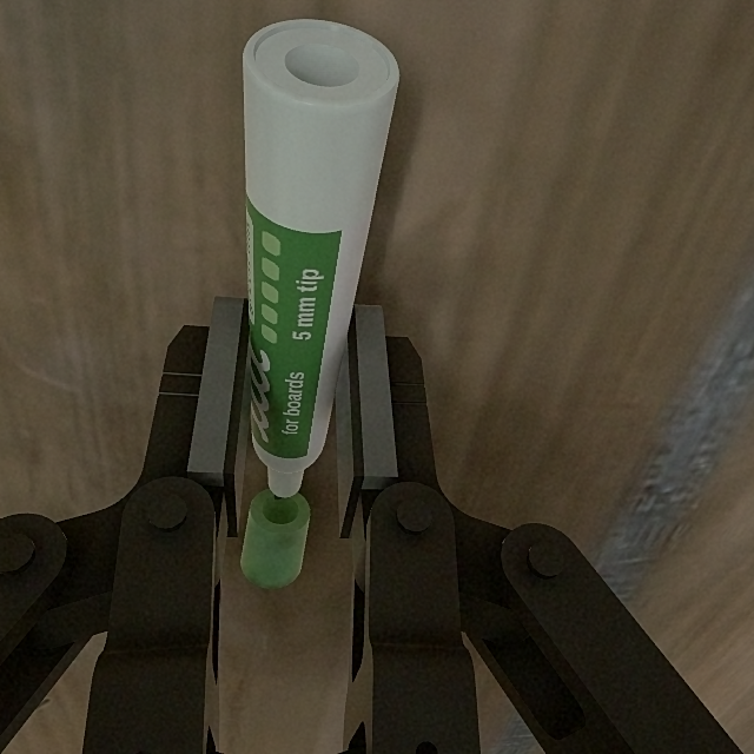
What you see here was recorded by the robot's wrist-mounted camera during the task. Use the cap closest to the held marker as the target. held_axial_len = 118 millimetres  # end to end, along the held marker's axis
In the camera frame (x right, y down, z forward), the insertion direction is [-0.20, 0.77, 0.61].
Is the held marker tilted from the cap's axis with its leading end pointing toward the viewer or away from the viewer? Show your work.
If it were straight, the held marker would be seen about 41° from end-on
It's seen about 25° from end-on
Its tail end leans 41 - 25 = 16° toward the viewer, so its leading end points away from the viewer
Answer: Away
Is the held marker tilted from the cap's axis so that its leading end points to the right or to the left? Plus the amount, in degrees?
Right, 2°
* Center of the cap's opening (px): [280, 509]
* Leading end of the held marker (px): [280, 496]
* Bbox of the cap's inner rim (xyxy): [261, 495, 298, 524]
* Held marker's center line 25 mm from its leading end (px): [284, 449]
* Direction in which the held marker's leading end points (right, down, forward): [-0.15, 0.57, 0.81]
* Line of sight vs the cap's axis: 40°
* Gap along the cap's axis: 4.7 mm
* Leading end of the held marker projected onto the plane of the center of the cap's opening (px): [278, 508]
